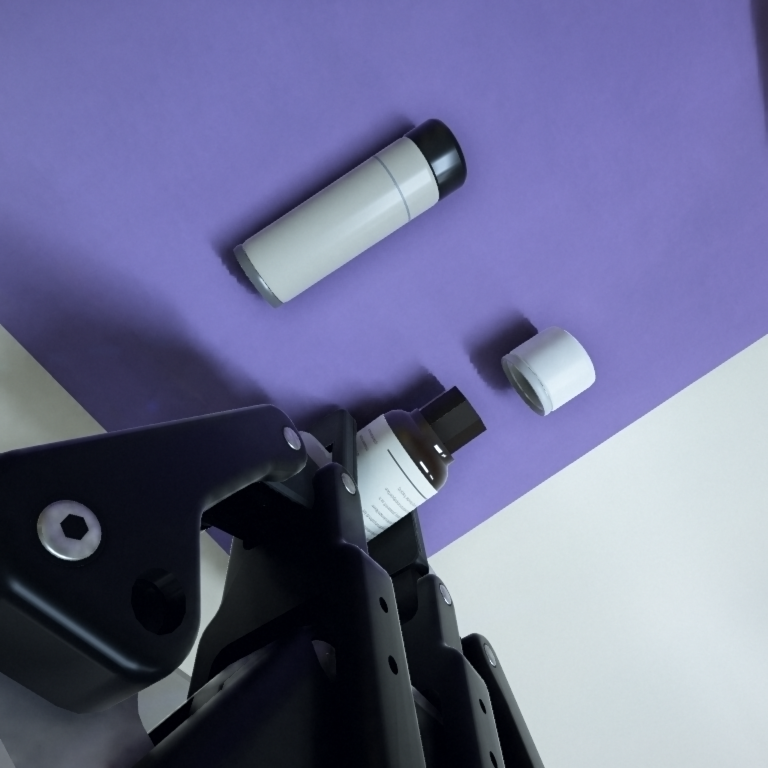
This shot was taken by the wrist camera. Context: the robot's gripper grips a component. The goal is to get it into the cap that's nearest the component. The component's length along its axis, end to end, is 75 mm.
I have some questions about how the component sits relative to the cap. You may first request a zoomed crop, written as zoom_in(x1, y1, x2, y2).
zoom_in(330, 270, 670, 610)
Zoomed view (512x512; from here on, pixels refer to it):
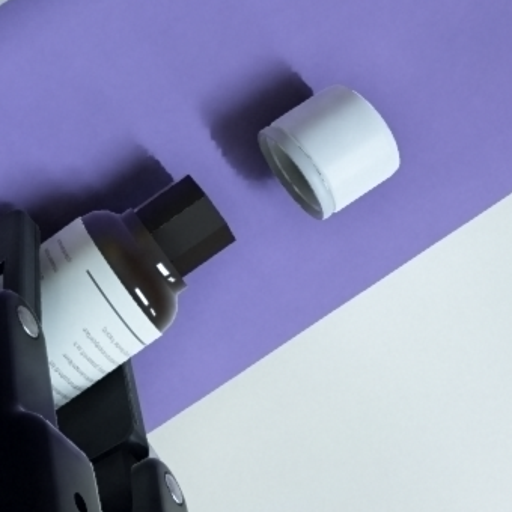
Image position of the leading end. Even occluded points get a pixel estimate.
(210, 205)
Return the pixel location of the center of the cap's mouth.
(289, 176)
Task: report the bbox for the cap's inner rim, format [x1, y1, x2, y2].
[260, 136, 320, 216]
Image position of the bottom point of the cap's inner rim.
(318, 216)
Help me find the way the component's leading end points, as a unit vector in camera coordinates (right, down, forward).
[0.81, -0.58, -0.03]
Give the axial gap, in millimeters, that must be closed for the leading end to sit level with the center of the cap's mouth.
16.7 mm
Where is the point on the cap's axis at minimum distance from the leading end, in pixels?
(219, 222)
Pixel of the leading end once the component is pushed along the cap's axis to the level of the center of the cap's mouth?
(281, 159)
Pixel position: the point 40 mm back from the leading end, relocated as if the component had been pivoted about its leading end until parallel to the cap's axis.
(41, 316)
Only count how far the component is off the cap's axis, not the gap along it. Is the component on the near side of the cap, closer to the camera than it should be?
Yes
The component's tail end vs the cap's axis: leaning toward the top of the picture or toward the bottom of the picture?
down
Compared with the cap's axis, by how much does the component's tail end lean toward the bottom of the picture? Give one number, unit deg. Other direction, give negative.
2
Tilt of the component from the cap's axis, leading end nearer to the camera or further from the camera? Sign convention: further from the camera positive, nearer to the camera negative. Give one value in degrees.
-1
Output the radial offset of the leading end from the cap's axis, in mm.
4.7 mm
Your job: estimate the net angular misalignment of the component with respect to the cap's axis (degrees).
2°
